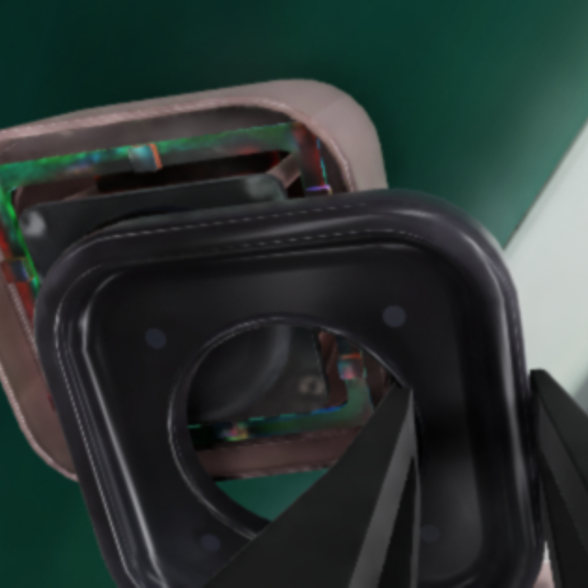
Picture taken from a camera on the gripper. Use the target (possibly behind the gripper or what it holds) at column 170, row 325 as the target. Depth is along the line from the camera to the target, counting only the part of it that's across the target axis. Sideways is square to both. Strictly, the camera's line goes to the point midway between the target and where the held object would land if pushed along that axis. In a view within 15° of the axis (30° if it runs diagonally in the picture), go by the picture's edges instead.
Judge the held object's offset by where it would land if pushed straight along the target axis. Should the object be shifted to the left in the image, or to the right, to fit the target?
It should be shifted to the left.
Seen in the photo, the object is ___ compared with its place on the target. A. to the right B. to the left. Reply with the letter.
A
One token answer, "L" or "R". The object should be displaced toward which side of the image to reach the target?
L
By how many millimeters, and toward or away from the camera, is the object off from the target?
1 mm away from the camera.
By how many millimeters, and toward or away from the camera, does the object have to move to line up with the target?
1 mm toward the camera.
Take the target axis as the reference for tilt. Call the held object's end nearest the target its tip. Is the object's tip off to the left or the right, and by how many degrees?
The right, 6°
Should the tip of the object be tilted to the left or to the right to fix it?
The tip should be tilted to the left.
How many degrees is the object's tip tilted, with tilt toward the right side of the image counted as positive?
6°
